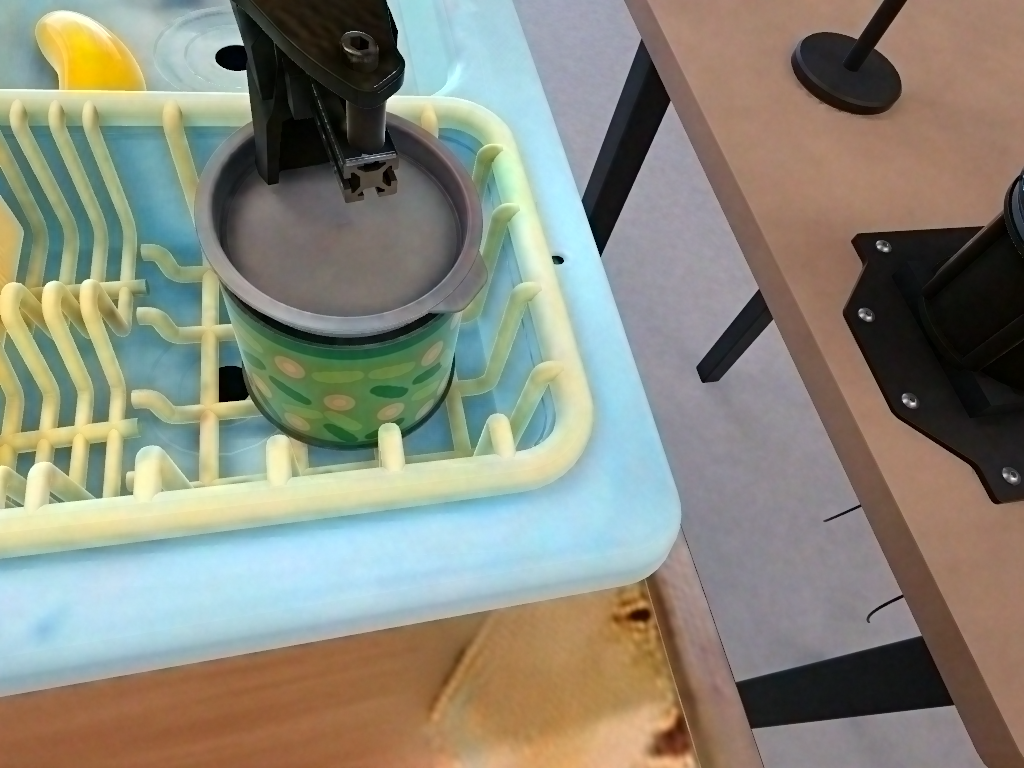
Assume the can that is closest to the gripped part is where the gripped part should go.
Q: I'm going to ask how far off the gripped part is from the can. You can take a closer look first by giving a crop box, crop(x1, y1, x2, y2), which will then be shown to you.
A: crop(110, 0, 590, 480)
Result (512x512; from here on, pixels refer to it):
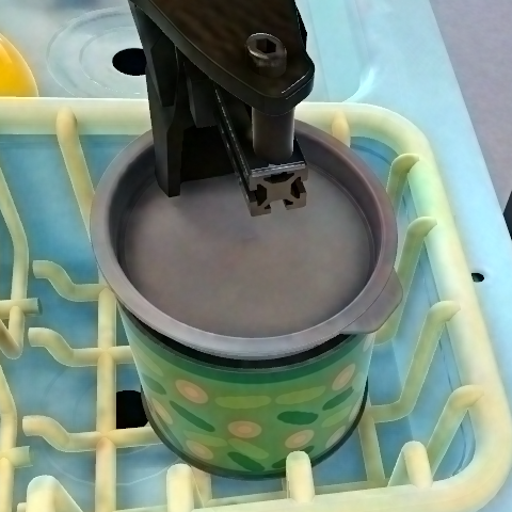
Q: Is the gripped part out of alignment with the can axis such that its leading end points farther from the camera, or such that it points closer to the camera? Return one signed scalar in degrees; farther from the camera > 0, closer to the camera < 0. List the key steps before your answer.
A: If it were straight, the gripped part would be seen about 42° from end-on
It's seen about 36° from end-on
Its top leans 42 - 36 = 6° closer to the camera, so its leading end points farther from the camera
=> 6
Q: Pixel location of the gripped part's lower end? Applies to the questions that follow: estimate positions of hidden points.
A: (251, 249)
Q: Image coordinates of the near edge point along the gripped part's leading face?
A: (256, 361)
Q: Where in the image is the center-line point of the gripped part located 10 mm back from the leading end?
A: (250, 221)
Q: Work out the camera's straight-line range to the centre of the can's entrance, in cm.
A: 18.0 cm
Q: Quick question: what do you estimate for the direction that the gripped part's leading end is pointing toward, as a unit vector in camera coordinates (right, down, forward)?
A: [-0.20, 0.41, 0.89]
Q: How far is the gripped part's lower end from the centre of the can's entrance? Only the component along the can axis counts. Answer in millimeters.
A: 4.4 mm
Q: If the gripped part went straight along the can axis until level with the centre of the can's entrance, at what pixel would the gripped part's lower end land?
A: (251, 261)
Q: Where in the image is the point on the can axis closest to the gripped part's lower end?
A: (252, 247)
